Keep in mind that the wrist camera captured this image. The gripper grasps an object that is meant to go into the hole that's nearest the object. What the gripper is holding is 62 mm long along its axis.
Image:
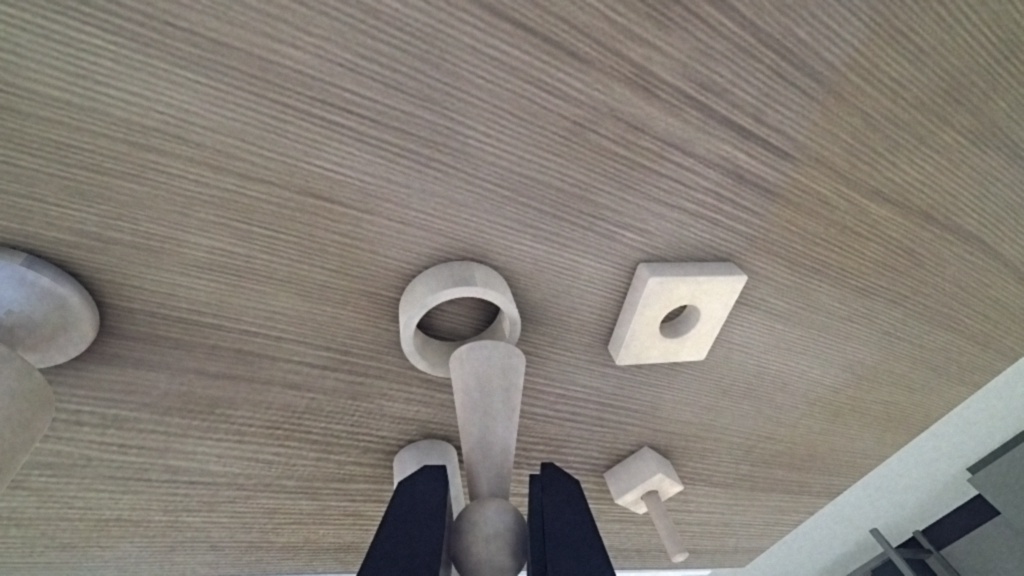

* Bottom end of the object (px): [487, 361]
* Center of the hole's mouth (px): [462, 336]
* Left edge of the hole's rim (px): [414, 348]
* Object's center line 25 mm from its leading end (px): [488, 436]
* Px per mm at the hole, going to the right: 3.0
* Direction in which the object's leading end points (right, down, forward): [-0.04, -0.73, 0.68]
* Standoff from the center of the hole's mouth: 13.8 mm
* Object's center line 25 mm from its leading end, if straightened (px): [504, 425]
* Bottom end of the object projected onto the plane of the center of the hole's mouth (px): [480, 333]
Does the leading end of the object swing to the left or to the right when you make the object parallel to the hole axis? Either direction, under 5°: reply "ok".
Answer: Left
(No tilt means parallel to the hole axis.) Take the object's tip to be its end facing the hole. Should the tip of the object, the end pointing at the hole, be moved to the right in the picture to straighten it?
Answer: No
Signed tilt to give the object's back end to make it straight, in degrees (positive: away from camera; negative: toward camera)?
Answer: -9°
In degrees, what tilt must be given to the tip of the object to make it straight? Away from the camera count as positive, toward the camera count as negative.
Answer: +9°
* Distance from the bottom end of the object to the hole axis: 6.0 mm
